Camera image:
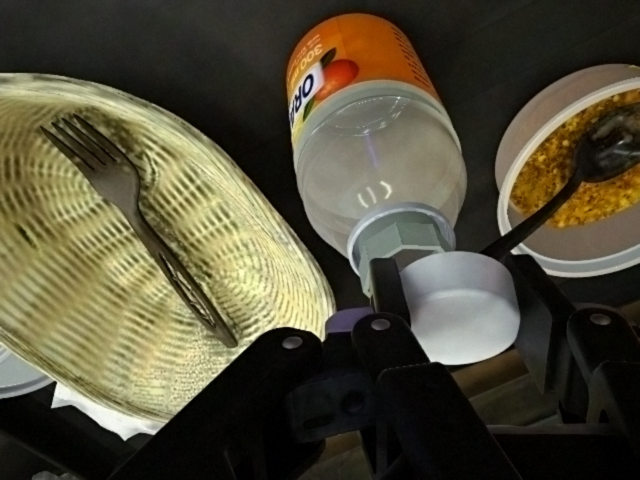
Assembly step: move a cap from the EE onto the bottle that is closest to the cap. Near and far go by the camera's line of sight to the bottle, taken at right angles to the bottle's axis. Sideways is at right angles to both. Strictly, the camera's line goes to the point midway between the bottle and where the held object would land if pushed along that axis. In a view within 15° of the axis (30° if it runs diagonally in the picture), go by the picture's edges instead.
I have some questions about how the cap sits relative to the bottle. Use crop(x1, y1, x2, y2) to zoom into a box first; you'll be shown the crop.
crop(310, 120, 590, 400)
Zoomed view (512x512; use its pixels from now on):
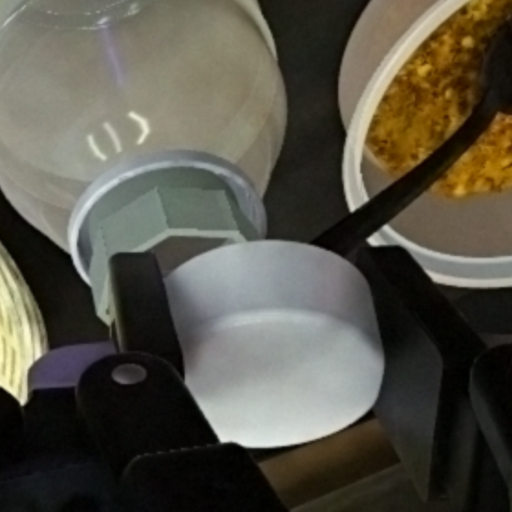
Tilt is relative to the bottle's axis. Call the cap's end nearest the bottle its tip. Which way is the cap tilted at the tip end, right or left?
Right
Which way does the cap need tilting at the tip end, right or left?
Left
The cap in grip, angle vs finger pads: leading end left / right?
Right
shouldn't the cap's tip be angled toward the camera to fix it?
no
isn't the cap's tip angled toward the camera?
yes
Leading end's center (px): (258, 313)
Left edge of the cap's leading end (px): (150, 332)
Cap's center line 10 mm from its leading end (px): (265, 366)
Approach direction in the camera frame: [-0.10, -0.64, 0.77]
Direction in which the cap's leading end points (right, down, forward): [0.06, -0.72, 0.69]
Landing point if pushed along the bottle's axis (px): (245, 279)
